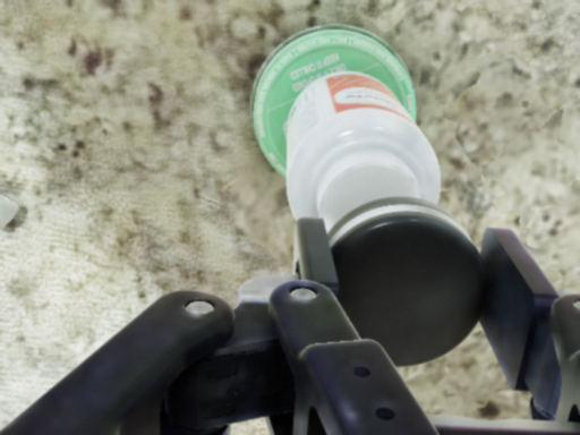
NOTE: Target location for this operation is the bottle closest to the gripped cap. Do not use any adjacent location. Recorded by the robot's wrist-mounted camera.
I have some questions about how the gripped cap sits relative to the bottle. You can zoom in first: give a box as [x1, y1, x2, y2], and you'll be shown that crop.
[250, 140, 510, 400]
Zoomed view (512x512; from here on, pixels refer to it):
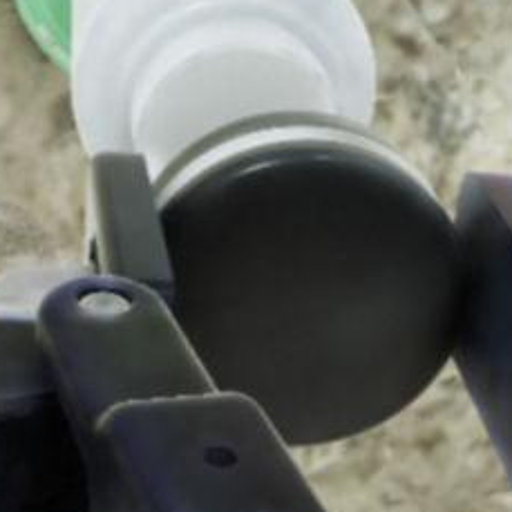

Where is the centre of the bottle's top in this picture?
(240, 144)

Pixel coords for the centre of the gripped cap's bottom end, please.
(284, 255)

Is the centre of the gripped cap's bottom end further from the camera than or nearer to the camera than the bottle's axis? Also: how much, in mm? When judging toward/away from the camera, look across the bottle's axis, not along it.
further, 3.0 mm

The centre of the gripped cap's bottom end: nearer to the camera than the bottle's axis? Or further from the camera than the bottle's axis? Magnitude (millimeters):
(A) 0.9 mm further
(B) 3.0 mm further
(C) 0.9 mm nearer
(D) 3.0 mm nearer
B

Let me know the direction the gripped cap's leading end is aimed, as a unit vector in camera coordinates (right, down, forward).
[-0.01, -0.38, 0.92]

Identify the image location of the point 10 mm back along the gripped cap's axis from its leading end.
(296, 292)

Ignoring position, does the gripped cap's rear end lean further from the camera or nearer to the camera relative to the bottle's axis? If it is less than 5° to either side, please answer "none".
none

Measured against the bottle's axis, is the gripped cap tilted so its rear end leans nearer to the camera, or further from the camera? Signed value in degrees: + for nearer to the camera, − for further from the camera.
-1.2

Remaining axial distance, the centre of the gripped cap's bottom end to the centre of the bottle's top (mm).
32.9 mm

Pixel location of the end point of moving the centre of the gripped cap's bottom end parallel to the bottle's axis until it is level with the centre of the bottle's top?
(251, 160)
